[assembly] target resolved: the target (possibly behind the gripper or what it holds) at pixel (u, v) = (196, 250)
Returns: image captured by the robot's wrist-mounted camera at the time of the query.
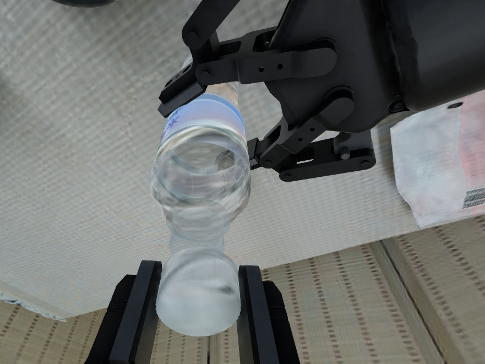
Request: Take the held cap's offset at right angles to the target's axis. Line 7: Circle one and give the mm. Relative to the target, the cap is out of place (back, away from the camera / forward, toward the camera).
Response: Forward, toward the camera, 3 mm
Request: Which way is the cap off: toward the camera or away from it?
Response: Toward the camera, 3 mm.
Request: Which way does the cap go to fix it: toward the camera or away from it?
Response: Away from the camera, 3 mm.
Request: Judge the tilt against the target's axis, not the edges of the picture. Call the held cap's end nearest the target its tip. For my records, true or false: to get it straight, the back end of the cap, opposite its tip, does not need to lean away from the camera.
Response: False
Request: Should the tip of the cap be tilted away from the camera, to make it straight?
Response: No
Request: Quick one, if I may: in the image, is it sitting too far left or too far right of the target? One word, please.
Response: right
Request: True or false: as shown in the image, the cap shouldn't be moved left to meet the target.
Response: False
